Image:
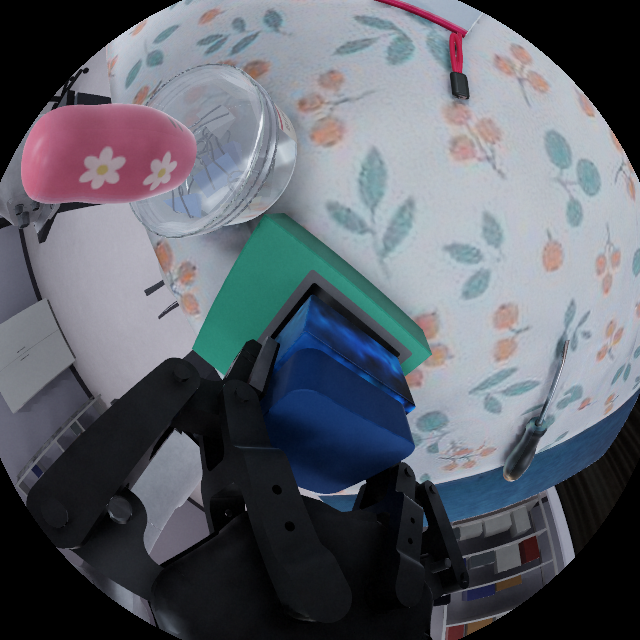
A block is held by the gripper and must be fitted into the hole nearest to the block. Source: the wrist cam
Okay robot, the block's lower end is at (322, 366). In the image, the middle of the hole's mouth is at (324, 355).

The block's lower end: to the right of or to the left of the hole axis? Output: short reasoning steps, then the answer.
Leading end at (322, 366), hole at (324, 355)
Gap along the axis ≈ 6.8 mm
Pushed straight in, it lands at (324, 359)
Its miss has a component of 1.6 px right
Scale that way ≈ 1.69 px/mm
Offset = 1.6 / 1.69 = 0.9 mm
Final answer: right
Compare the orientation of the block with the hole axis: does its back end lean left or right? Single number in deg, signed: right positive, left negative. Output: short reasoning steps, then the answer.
Leading end at (322, 366)
50 mm back along its center line: (319, 437)
If it were straight, that would be at (301, 435)
The difference has a component of 17.9 px right
At about 2.42 px/mm, that's 17.9 / 2.42 = 7.4 mm
Its back end leans asin(7.4 / 50) = 9° that way, so its leading end points left
Final answer: 9
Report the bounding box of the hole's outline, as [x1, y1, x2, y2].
[256, 281, 401, 408]
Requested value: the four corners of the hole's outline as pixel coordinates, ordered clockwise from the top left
(313, 281), (401, 354), (331, 408), (256, 354)
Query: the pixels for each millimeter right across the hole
1.7
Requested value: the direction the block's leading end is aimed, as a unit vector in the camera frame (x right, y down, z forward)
[0.04, -0.44, 0.90]
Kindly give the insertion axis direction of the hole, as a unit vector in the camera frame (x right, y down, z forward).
[0.19, -0.42, 0.89]
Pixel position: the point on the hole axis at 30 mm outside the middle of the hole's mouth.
(313, 389)
